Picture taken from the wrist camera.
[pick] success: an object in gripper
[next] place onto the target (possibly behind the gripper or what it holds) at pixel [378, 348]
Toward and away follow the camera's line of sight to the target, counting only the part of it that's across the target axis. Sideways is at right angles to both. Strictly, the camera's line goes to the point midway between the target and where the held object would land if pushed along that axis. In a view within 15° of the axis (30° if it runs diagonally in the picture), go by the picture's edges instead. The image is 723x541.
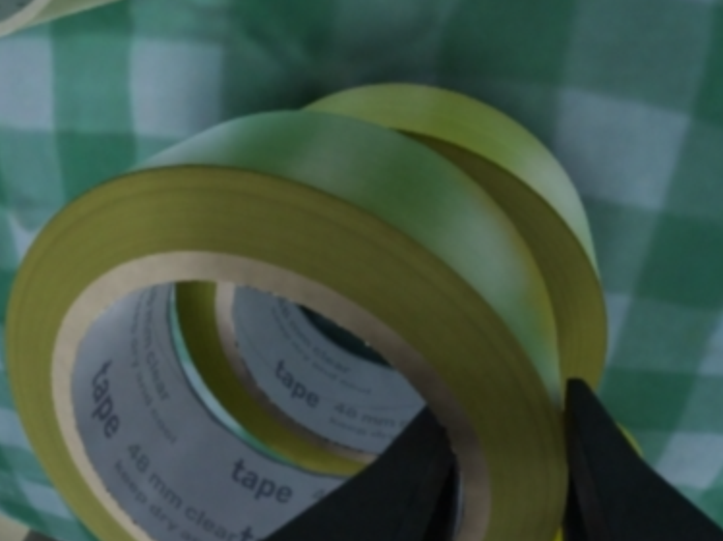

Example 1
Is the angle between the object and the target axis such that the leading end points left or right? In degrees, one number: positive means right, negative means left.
3
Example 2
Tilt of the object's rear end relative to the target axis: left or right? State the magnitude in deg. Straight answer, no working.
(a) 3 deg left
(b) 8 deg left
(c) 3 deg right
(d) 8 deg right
a
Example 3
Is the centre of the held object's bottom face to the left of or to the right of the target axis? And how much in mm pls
14 mm left
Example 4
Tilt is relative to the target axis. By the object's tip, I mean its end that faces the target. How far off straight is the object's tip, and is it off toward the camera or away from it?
5°, away from the camera
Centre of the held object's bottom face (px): (315, 350)
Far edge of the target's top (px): (326, 479)
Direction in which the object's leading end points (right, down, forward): [0.00, -0.41, 0.91]
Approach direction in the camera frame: [0.00, -0.50, 0.86]
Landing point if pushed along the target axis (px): (325, 326)
